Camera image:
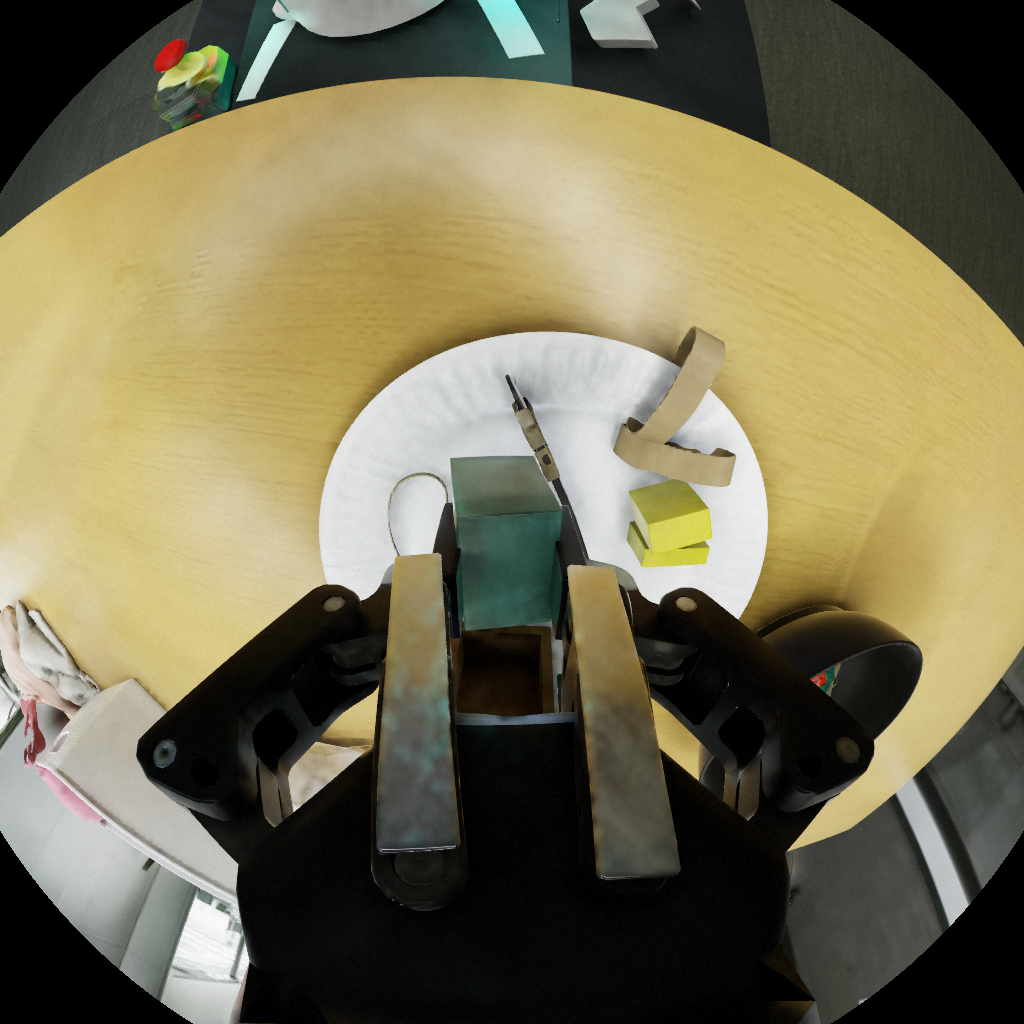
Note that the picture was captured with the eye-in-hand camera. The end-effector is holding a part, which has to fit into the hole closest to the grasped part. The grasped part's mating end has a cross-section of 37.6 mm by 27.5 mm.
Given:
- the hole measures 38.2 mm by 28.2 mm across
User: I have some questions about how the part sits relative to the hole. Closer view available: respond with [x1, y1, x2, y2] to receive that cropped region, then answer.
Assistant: [340, 400, 730, 790]
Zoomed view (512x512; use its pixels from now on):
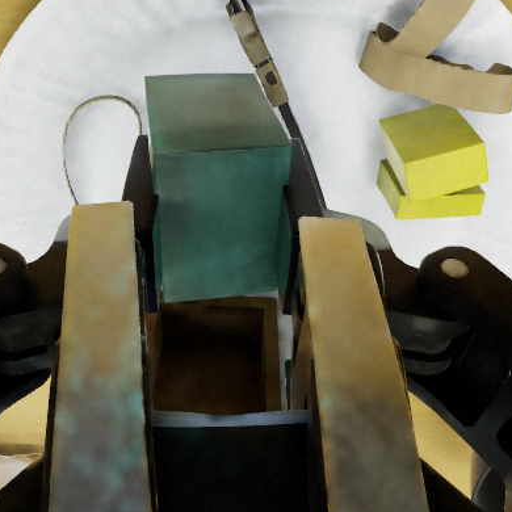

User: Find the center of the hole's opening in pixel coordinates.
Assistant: (207, 358)

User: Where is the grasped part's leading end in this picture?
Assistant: (209, 249)

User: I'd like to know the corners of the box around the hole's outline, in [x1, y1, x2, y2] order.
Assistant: [136, 302, 266, 423]

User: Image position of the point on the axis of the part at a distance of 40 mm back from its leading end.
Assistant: (210, 106)

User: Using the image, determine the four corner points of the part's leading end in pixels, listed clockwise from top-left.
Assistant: (152, 210), (247, 203), (278, 294), (162, 305)

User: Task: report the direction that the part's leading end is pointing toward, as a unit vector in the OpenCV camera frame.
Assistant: [-0.02, 0.87, 0.49]

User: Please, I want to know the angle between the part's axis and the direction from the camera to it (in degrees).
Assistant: 50°

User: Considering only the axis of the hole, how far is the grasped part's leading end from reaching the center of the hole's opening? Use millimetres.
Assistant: 16.5 mm

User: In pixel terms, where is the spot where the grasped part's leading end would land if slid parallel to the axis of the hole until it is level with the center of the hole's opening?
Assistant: (209, 297)

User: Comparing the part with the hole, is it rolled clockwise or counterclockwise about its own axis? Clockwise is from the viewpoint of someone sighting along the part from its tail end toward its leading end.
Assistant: Counterclockwise

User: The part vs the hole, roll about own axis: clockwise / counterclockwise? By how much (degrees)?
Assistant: Counterclockwise, 12°

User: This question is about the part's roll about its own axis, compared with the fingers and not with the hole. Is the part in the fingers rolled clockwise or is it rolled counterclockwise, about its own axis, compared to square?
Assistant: Counterclockwise

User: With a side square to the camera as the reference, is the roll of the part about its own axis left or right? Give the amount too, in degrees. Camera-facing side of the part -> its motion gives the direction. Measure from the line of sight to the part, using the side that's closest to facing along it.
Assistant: Right, 8°

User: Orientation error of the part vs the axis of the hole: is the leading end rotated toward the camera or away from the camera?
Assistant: Away

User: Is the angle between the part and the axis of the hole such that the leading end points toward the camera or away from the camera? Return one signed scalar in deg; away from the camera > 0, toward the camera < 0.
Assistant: 3

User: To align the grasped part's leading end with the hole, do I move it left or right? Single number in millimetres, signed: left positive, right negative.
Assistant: 0.8

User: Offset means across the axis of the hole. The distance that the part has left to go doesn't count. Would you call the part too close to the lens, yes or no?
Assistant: No

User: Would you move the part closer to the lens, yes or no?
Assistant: Yes

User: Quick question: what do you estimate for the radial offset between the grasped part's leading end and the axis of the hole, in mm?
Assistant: 22.5 mm
